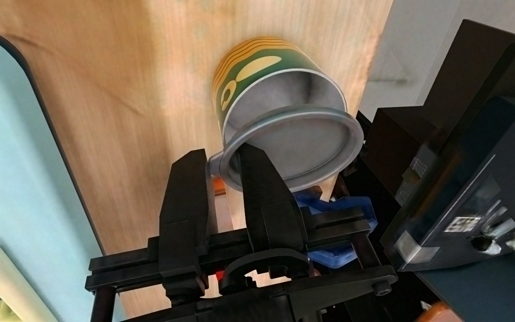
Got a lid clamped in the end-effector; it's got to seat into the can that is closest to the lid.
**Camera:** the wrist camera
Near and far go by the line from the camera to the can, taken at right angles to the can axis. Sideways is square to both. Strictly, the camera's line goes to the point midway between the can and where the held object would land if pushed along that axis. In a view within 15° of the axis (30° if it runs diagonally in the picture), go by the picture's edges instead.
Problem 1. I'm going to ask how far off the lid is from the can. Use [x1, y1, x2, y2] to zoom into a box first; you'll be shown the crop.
[100, 20, 370, 290]
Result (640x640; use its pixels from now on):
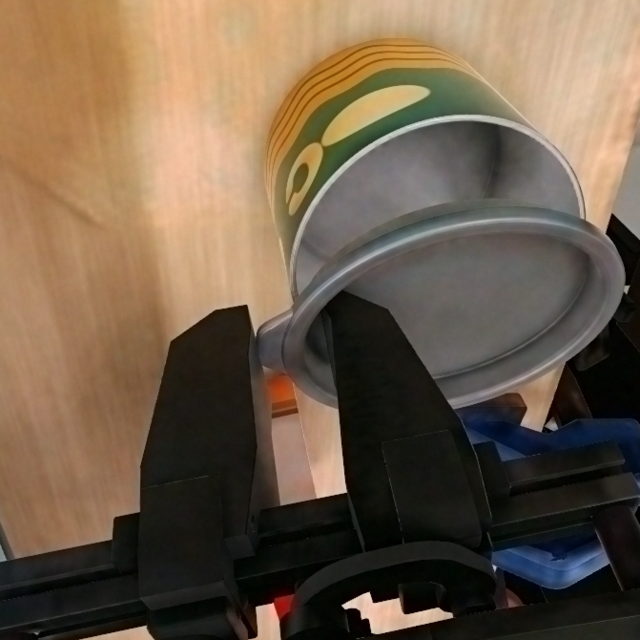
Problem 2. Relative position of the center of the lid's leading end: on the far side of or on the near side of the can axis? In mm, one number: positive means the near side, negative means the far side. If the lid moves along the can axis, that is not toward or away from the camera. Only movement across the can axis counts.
-0.4
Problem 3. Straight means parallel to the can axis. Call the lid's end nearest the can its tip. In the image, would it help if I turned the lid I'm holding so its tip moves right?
No
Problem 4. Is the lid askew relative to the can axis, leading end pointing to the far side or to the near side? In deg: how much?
16 deg to the near side
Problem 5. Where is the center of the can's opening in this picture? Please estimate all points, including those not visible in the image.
(441, 264)
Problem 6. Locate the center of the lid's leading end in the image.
(443, 300)
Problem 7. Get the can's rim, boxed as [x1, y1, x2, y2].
[296, 122, 580, 374]
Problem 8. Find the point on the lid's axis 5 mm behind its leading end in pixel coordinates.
(449, 320)
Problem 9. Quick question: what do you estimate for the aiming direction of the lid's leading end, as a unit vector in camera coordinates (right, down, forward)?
[-0.19, -0.83, 0.52]
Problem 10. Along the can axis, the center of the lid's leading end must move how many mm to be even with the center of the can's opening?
9.9 mm
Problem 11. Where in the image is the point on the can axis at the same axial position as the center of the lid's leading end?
(456, 291)
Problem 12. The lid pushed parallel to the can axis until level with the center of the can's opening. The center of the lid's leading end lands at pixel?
(429, 273)
